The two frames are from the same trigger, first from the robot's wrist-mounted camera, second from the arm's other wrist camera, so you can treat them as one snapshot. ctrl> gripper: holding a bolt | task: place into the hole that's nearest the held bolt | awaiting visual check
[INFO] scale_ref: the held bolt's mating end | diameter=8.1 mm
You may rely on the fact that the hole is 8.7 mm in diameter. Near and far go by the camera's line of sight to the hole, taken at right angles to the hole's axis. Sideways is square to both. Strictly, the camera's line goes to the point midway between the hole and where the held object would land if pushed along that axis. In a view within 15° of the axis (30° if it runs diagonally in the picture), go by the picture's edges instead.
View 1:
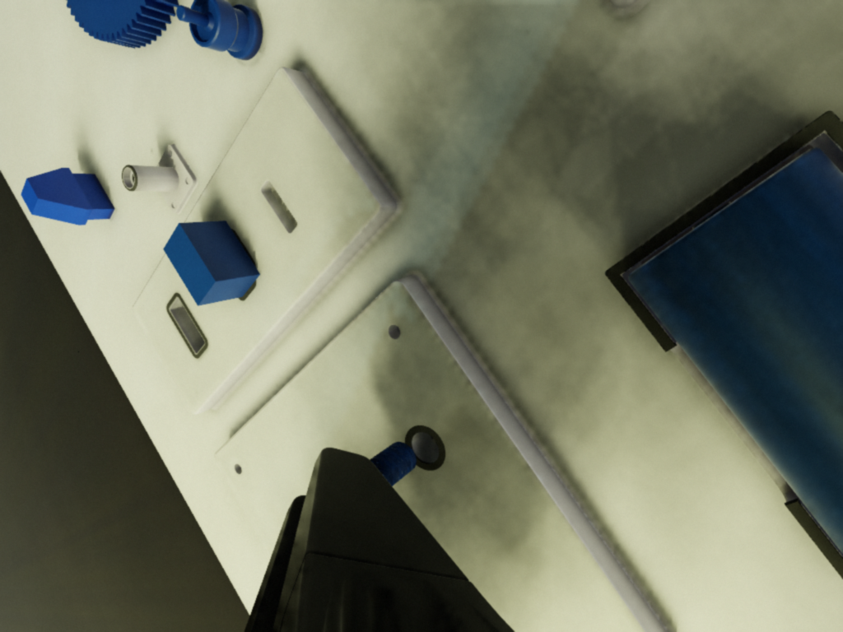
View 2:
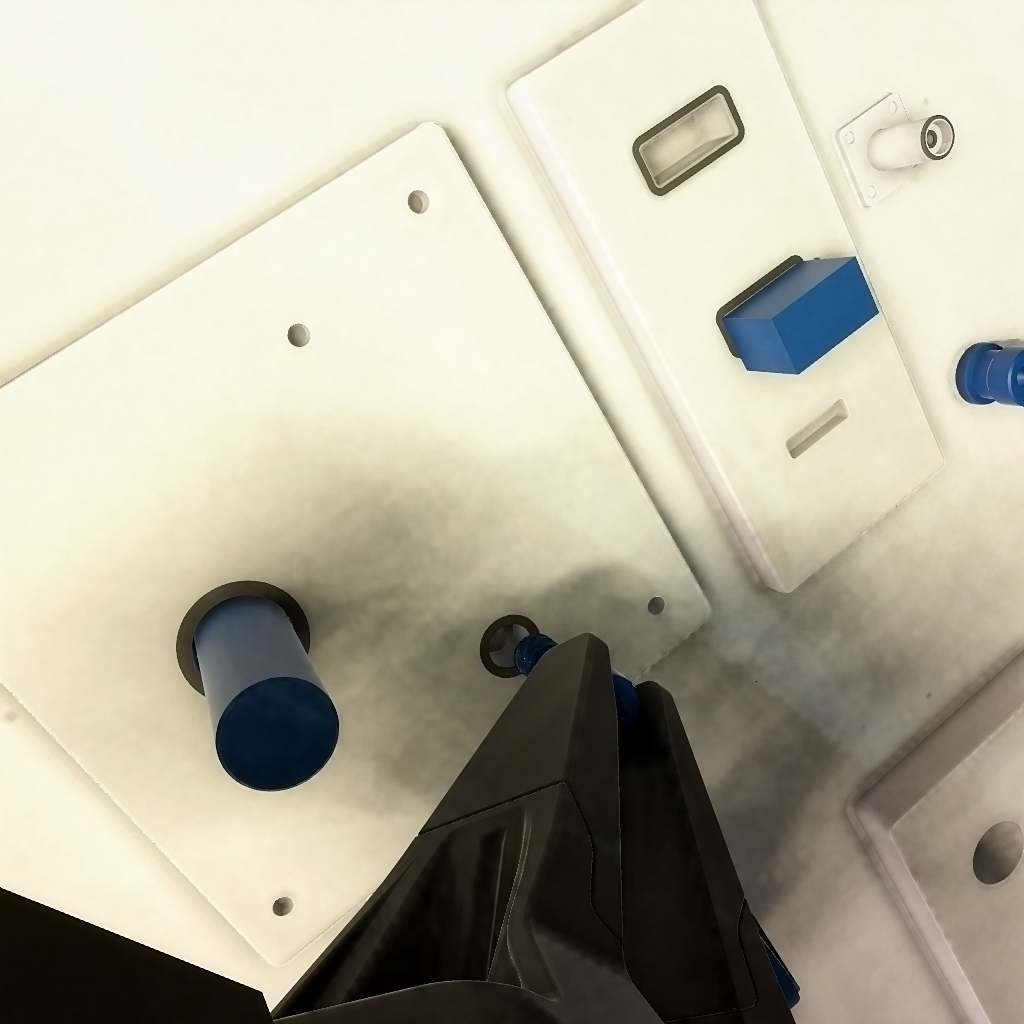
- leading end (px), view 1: (402, 456)
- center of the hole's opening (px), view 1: (424, 448)
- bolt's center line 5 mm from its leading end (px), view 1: (391, 464)
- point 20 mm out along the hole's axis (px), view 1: (380, 482)
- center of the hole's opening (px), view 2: (510, 646)
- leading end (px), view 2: (533, 653)
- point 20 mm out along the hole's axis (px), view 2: (553, 683)
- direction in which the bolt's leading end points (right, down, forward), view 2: [-0.38, -0.19, 0.91]
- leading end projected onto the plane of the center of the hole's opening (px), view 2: (516, 639)
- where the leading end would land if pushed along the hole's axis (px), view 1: (420, 443)
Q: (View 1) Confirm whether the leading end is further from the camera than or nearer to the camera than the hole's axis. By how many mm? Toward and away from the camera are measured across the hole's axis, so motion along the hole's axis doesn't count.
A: 0 mm
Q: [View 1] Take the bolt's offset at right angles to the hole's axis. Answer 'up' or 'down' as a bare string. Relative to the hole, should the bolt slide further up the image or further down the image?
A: down
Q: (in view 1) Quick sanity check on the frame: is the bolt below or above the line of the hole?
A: Above
